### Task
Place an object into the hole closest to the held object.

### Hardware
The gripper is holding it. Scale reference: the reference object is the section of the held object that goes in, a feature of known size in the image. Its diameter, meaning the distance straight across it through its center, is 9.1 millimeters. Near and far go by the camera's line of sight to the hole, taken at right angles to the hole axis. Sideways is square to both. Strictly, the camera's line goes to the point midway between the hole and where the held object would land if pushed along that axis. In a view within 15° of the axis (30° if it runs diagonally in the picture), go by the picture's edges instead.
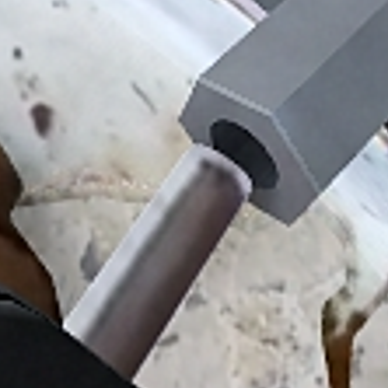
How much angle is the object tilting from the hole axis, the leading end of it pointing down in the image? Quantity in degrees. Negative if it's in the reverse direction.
-11
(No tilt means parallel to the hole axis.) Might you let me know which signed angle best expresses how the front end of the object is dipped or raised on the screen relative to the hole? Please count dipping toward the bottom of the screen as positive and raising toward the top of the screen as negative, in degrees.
-11°
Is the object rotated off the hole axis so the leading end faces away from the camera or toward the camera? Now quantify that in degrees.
toward, 12°
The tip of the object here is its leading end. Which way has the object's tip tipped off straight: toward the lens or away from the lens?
Toward the lens, by 12°.
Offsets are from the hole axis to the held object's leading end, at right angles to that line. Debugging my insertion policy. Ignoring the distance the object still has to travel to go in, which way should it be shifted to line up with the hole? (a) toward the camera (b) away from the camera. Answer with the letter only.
a
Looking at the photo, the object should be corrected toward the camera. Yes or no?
Yes
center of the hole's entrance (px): (243, 154)
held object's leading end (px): (222, 165)
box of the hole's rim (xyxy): [210, 119, 278, 189]
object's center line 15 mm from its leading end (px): (148, 276)
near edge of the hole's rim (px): (258, 140)
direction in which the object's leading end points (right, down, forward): [0.57, -0.75, 0.35]
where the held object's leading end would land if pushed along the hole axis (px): (231, 156)
